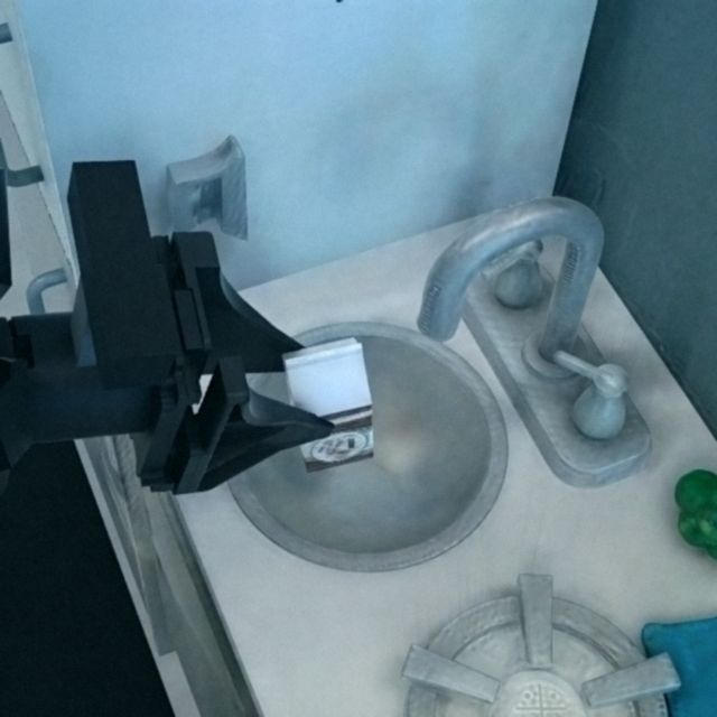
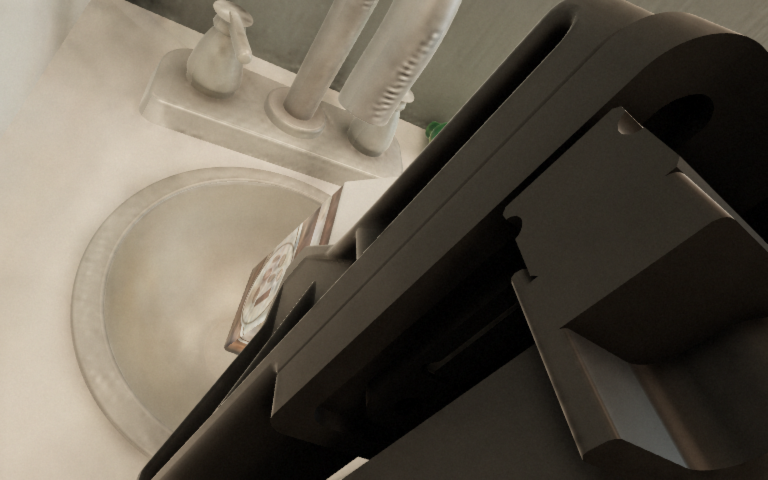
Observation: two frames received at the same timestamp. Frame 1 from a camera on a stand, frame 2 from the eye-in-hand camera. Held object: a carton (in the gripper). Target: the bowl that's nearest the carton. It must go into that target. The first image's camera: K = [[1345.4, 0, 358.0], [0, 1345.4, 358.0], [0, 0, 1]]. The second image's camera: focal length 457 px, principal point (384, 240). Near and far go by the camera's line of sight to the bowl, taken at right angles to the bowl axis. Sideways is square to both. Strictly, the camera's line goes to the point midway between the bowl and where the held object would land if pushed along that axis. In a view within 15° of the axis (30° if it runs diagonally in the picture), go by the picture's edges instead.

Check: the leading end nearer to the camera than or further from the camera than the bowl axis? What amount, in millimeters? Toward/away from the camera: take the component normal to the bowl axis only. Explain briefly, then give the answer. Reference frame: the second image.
The second image: leading end at (280, 323), bowl at (280, 298)
The first image: leading end at (332, 433), bowl at (364, 437)
Let g be the gap along the axis, d the offset away from the second image's camera, and s the offset to the right in the second image
s ≈ 6.6 mm
In the second image it looks -8.1 mm out along the axis: 0.56 g + 0.83 d - 0.02 s = -8.1
In the first image it looks -17.7 mm across the axis (right is positive): 1.0 d - 0.03 s = -17.7
Solving: g = 11.7 mm, d = -17.5 mm
Answer: 17.5 mm nearer
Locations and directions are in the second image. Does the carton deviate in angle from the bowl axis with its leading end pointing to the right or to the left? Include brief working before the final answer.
Leading end at (280, 323)
10 mm back along its center line: (292, 315)
If it were straight, that would be at (289, 312)
The difference has a component of 3.9 px to the right
At about 2.5 px/mm, that's 3.9 / 2.5 = 1.6 mm
Its top leans asin(1.6 / 10) = 9° that way, so its leading end points to the left
Answer: Left
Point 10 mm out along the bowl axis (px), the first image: (365, 428)
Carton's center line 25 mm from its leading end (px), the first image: (330, 415)
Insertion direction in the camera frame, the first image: [-0.04, 0.56, 0.83]
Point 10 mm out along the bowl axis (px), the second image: (288, 288)
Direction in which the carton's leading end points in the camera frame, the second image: [-0.60, 0.42, 0.68]
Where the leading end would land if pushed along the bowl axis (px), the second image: (271, 334)
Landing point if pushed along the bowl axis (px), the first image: (332, 444)
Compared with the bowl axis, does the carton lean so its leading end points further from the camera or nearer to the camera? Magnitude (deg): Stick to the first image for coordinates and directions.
9° further
